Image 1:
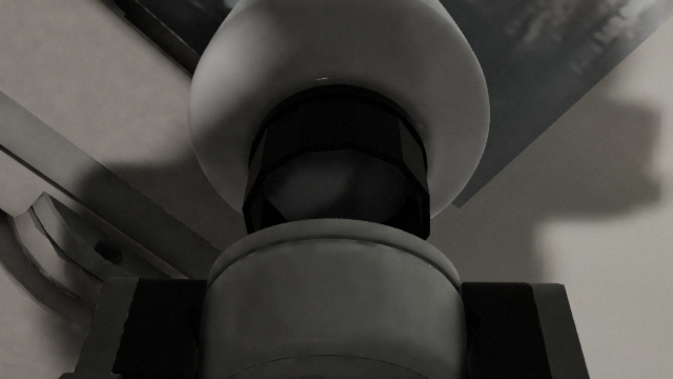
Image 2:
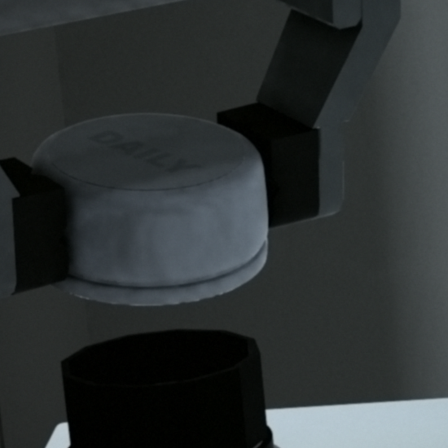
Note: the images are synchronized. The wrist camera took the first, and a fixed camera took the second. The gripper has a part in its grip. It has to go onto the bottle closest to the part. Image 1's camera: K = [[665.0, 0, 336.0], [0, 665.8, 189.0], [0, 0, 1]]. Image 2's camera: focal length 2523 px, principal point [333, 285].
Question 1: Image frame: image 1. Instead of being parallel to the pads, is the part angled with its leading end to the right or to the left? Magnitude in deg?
0°
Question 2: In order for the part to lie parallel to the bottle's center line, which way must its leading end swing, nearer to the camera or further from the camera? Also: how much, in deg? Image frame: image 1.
further, 13°
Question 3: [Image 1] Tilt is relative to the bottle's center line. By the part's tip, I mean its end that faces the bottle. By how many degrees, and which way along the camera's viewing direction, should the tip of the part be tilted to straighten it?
13° away from the camera
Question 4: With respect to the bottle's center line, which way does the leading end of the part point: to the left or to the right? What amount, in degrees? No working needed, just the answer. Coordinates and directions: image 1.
right, 1°
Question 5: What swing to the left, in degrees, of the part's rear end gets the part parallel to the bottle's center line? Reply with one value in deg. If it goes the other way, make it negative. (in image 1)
-1
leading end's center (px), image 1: [334, 294]
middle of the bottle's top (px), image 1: [337, 221]
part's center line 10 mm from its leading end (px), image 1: [332, 351]
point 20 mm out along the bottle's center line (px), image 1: [336, 302]
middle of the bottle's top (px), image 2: [160, 357]
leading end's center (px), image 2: [147, 254]
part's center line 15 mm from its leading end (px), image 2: [147, 172]
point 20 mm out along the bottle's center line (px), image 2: [148, 243]
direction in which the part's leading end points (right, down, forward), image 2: [-0.03, 0.90, 0.43]
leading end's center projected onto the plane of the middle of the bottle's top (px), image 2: [158, 357]
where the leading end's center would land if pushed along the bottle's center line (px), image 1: [335, 222]
